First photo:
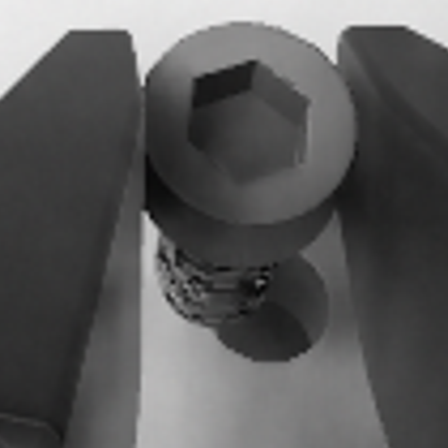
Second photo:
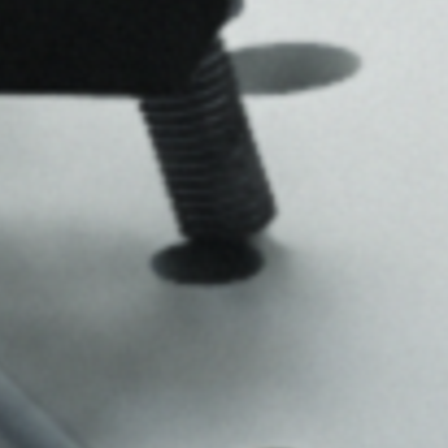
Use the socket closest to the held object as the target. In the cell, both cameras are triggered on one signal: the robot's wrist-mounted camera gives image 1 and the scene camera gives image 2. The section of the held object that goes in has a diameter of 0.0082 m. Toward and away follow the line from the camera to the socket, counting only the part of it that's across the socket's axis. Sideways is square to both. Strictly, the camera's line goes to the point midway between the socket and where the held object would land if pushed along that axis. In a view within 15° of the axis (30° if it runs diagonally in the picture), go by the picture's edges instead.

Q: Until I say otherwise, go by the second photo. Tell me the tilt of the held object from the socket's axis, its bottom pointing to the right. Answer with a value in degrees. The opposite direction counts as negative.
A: 7
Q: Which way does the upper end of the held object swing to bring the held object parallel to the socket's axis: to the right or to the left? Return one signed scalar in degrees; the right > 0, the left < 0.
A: 7
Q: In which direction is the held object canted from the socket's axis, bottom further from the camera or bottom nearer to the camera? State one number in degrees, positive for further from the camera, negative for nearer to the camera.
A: -2
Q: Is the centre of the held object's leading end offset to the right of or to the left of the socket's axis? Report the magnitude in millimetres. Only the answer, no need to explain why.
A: Right, 2.2 mm
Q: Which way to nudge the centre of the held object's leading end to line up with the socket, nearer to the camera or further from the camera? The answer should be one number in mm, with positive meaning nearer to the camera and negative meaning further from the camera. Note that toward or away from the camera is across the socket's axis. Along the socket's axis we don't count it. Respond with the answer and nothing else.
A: 3.6
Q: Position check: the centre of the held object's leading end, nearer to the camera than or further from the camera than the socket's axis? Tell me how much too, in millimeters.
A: Further, 3.6 mm
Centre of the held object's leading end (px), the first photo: (212, 270)
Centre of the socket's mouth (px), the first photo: (266, 300)
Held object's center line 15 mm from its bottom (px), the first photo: (229, 196)
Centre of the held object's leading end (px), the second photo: (228, 223)
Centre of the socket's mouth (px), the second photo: (206, 261)
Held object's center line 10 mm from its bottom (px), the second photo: (197, 125)
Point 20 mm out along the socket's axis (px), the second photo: (173, 57)
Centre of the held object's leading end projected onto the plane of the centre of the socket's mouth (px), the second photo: (231, 241)
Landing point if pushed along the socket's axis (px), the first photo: (210, 281)
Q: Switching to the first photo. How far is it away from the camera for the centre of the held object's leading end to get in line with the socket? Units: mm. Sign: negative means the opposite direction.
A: -0.5
